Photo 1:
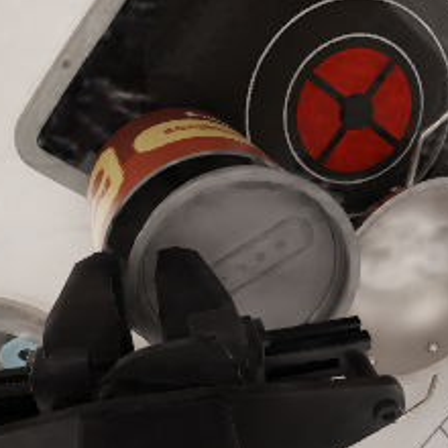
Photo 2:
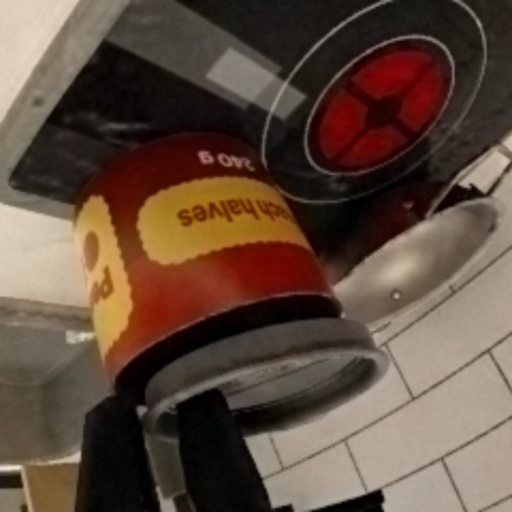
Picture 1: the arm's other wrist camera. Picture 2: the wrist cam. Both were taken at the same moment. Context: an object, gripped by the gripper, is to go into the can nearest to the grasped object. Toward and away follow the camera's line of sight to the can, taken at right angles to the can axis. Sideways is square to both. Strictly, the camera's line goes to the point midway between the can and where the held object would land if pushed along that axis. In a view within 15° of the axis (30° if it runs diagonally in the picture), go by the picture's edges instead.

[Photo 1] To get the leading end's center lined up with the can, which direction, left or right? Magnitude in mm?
left, 5.4 mm
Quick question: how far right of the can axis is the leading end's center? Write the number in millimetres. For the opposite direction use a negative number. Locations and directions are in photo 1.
5.4
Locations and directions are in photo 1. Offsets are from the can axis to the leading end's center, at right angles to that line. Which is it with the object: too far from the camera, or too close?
Too far from the camera, 4.4 mm.
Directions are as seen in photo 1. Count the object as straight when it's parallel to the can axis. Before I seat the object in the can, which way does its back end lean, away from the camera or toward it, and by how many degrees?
Toward the camera, by 4 degrees.
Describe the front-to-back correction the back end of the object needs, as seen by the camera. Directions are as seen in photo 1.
Leaning away from the camera
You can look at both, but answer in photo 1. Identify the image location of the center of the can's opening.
x=212, y=257
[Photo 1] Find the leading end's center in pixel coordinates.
x=240, y=266
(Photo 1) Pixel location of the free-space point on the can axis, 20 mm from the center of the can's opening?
x=232, y=291
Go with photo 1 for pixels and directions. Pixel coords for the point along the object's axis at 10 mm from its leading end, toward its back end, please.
x=247, y=283
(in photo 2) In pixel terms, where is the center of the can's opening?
x=230, y=359
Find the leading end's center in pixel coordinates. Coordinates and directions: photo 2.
x=260, y=371
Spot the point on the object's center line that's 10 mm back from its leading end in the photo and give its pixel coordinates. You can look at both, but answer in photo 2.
x=269, y=405
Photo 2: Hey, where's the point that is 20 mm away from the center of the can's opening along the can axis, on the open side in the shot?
x=256, y=427
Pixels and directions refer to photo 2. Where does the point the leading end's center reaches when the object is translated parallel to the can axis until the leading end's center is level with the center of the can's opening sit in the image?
x=253, y=354
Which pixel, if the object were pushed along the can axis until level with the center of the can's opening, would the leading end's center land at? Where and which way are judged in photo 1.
x=235, y=258
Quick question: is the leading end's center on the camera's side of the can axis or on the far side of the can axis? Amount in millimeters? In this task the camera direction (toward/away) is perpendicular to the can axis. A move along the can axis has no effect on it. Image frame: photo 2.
far side, 3.2 mm
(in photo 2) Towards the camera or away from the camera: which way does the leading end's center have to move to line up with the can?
towards
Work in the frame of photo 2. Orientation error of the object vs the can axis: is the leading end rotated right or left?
right
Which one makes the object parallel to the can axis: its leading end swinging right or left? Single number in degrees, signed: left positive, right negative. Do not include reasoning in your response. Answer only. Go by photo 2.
7
